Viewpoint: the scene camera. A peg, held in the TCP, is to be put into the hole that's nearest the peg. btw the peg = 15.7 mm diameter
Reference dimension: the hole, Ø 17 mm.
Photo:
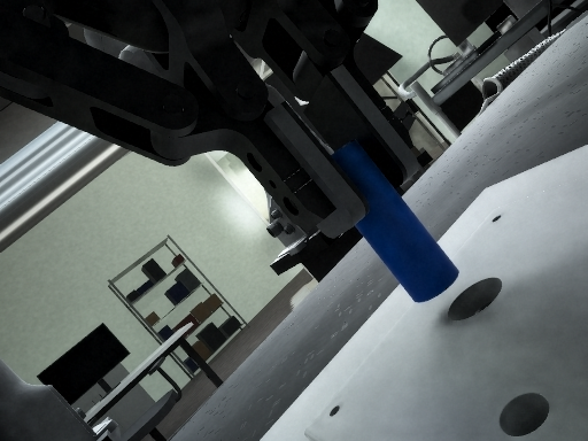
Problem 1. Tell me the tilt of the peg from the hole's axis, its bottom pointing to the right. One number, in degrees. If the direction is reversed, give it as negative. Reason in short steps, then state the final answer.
Bottom at (436, 286)
30 mm back along its center line: (373, 206)
If it were straight, that would be at (369, 210)
The difference has a component of 5.3 px to the right
At about 3.44 px/mm, that's 5.3 / 3.44 = 1.5 mm
Its upper end leans asin(1.5 / 30) = 3° that way, so its bottom points to the left
Answer: -3
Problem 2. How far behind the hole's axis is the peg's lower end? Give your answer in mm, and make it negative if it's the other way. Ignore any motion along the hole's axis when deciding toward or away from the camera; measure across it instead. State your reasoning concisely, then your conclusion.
Bottom at (436, 286), hole at (473, 298)
Gap along the axis ≈ 6.8 mm
Pushed straight in, it lands at (452, 304)
Its miss has a component of 8.4 px away from the viewer
Scale that way ≈ 1.43 px/mm
Offset = 8.4 / 1.43 = 5.9 mm
Answer: 5.9
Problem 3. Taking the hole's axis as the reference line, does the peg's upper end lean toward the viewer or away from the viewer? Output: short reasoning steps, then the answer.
If it were straight, the peg would be seen about 71° from end-on
It's seen about 74° from end-on
Its upper end leans 74 - 71 = 3° away from the viewer, so its bottom points toward the viewer
Answer: Away
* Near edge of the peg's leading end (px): (442, 293)
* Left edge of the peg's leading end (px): (414, 302)
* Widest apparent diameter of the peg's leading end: 54 px
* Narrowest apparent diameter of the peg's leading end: 16 px
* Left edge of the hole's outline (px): (448, 317)
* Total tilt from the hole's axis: 4°
